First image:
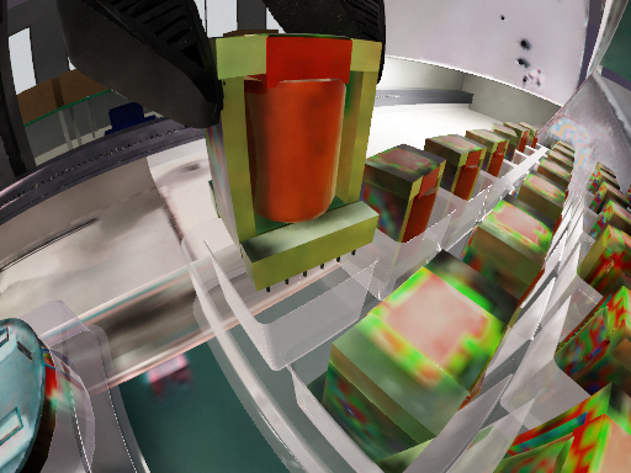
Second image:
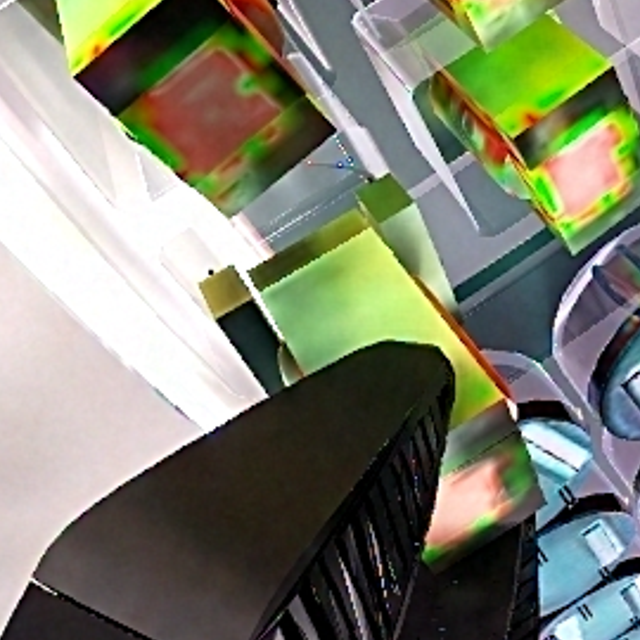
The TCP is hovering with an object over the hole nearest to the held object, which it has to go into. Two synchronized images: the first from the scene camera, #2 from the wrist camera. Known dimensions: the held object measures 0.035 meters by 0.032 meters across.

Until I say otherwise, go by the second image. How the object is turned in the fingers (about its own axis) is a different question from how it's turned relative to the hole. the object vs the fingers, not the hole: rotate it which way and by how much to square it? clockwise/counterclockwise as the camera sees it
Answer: counterclockwise, 6°

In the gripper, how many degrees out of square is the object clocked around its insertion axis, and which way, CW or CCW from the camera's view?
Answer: 6° CW

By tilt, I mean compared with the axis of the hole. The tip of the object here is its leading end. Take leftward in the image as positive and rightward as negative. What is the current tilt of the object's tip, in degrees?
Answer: 3°

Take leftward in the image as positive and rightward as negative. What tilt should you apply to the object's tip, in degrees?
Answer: -3°

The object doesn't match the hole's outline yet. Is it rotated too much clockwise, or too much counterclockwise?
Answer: It's rotated too much clockwise.

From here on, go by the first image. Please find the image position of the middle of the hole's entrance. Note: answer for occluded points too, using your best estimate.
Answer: [286, 245]

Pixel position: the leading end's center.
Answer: [286, 236]

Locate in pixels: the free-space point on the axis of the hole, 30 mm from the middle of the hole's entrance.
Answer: [282, 146]

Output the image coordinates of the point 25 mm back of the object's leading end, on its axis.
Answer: [284, 155]

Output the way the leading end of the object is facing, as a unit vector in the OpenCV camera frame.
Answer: [-0.05, 0.74, 0.67]

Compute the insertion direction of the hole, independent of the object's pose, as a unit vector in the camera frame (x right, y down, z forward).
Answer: [-0.03, 0.78, 0.63]

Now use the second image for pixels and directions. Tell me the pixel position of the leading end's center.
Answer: [316, 273]

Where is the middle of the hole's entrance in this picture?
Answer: [310, 261]

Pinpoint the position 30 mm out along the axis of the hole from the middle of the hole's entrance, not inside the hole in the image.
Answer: [375, 379]

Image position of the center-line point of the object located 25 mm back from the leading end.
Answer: [379, 368]

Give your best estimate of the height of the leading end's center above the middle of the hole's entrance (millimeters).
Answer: 3.4

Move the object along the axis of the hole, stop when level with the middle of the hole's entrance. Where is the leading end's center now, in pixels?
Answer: [310, 261]

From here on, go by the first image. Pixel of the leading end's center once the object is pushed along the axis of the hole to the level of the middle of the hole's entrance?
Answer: [286, 245]

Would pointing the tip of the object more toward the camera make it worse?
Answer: No

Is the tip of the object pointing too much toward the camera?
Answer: No
